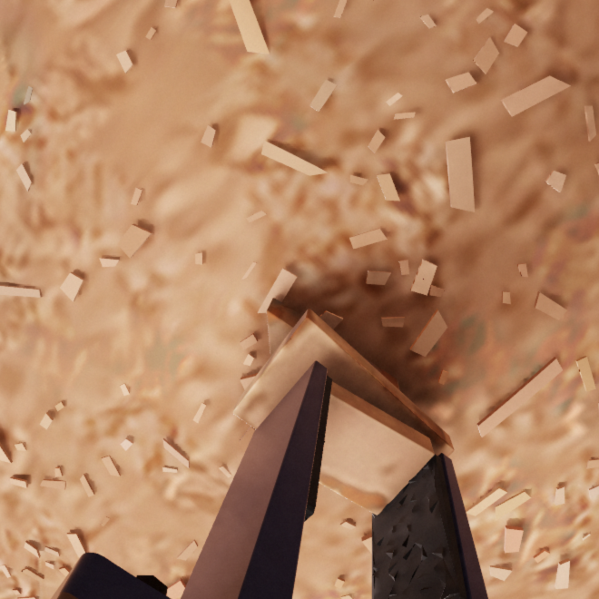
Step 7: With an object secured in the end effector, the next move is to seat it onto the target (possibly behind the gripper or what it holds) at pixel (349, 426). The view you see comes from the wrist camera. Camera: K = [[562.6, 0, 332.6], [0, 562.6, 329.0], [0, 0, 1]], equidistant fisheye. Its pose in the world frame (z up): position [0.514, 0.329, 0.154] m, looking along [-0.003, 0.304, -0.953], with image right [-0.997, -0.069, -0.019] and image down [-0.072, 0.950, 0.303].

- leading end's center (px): (353, 440)
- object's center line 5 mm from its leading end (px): (354, 450)
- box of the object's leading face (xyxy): [276, 372, 430, 500]
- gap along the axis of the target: 2.9 mm
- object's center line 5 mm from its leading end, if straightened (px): (354, 450)
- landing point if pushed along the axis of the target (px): (353, 435)
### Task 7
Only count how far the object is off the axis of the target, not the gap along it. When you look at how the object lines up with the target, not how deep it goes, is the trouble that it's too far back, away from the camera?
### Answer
Yes
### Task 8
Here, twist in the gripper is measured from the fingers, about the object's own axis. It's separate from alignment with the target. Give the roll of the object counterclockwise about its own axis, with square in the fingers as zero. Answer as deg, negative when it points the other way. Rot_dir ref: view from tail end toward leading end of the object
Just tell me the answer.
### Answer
4
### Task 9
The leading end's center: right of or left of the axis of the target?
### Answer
right
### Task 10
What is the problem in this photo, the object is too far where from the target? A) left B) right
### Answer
B
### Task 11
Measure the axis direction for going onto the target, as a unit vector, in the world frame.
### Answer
[0.00, 0.00, -1.00]
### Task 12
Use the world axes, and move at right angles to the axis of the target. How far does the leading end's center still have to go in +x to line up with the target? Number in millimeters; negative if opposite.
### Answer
1.4
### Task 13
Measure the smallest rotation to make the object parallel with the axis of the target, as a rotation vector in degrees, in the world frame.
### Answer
[0, 0, 0]
